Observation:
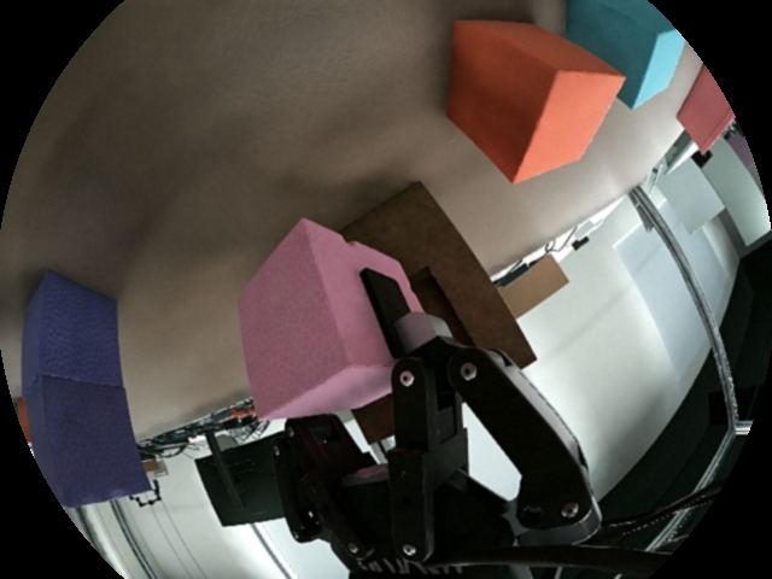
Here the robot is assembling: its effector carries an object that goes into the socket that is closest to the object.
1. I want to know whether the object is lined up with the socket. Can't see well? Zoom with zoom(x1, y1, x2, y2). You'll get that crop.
zoom(270, 180, 600, 510)
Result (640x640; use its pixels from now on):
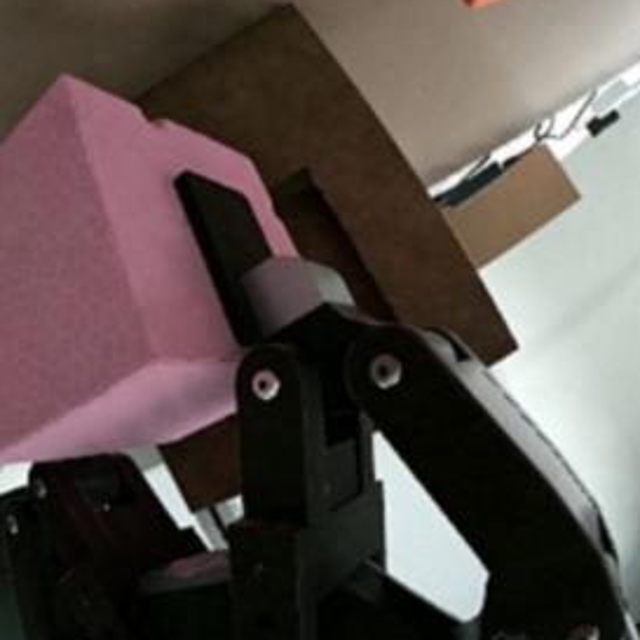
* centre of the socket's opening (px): (270, 296)
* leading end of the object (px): (211, 304)
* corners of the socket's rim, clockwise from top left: (148, 259), (307, 164), (407, 334), (230, 427)
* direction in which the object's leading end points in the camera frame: [0.58, 0.18, 0.79]
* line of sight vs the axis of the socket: 12°
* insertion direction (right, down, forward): [0.29, 0.20, 0.93]
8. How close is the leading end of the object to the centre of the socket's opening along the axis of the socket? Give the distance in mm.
Can't tell exactly from nearly end-on: roughly 17 to 34 mm. A look from the side would settle it.
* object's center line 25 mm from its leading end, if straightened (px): (176, 300)
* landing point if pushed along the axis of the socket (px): (232, 306)
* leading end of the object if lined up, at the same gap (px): (254, 292)
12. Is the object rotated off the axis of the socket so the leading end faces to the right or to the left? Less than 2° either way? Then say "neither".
right
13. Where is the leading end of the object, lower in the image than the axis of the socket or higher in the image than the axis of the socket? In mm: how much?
3.0 mm lower
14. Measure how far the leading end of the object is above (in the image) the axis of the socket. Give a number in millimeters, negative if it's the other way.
-3.0
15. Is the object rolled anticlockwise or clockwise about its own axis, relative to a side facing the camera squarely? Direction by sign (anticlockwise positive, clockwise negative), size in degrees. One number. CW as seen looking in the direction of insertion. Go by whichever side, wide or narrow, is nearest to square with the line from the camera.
+32
